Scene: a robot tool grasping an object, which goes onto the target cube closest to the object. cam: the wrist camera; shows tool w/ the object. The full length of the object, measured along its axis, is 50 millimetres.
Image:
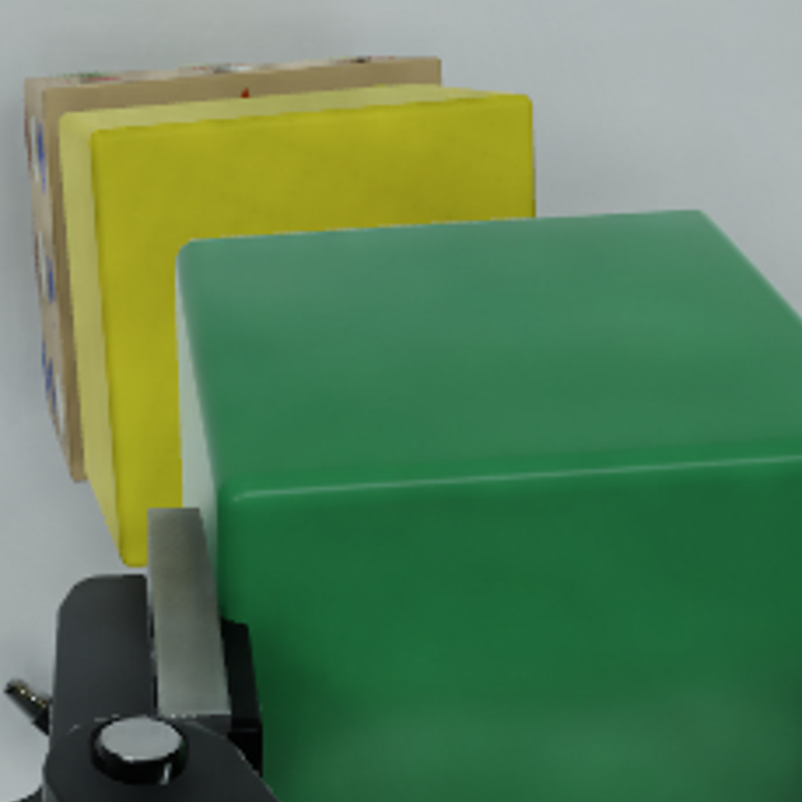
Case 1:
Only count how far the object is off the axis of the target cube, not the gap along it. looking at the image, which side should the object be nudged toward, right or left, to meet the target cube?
left
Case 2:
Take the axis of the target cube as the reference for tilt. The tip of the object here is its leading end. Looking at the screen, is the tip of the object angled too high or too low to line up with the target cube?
Too high
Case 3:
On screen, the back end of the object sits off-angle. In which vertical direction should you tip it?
Up
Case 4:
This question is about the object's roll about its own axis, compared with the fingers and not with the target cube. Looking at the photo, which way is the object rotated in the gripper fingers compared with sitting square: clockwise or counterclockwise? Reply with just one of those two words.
counterclockwise
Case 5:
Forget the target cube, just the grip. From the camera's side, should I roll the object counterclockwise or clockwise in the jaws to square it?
clockwise
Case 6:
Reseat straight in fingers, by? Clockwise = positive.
+2°
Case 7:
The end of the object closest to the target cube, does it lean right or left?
It leans right.
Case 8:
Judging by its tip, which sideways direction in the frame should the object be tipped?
Left
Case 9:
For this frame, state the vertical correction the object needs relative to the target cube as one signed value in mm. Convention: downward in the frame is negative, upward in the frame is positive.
+7 mm
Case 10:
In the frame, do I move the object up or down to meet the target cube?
up
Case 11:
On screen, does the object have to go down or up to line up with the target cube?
Up
